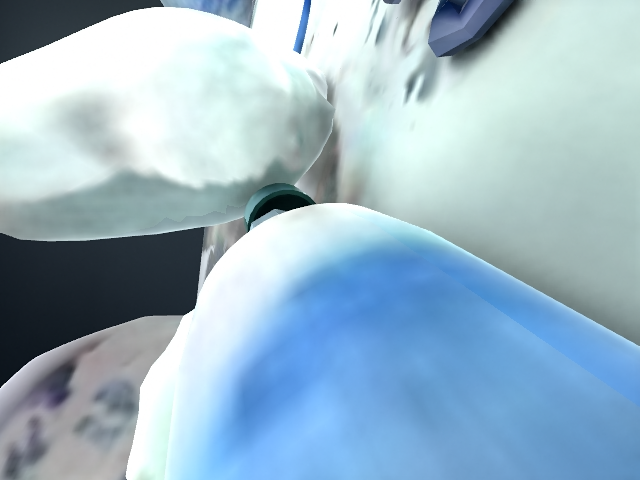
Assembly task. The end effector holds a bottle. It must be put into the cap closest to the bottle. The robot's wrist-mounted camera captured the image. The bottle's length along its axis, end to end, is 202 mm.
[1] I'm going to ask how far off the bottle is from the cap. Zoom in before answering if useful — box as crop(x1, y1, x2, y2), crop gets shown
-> crop(80, 80, 390, 390)
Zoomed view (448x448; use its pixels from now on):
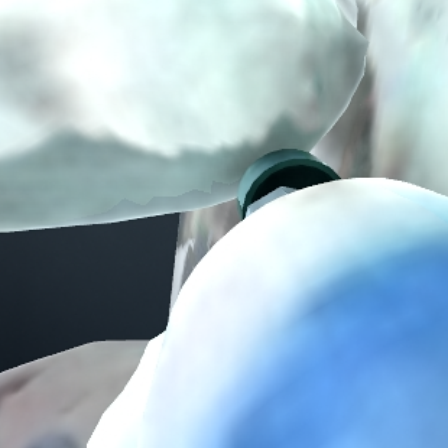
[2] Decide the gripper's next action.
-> Move the bottle 4.4 mm to the right and 4.2 mm toward the top of the picture. Then guide it straight in.
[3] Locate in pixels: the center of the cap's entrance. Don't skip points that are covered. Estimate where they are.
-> (298, 212)
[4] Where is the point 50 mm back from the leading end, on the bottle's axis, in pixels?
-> (343, 332)
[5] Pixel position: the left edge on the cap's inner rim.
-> (248, 219)
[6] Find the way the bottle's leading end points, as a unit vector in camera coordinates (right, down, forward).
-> [-0.35, -0.40, 0.85]
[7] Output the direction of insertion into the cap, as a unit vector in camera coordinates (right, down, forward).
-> [-0.36, -0.39, 0.85]
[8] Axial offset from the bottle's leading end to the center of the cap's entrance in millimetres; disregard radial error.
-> 3.0 mm
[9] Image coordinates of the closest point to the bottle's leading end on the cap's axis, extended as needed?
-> (300, 216)
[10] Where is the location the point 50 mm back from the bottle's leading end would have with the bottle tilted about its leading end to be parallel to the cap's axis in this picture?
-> (347, 329)
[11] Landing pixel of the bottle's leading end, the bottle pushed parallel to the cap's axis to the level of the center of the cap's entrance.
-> (285, 227)
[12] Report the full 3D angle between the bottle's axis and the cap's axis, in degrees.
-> 1.1°
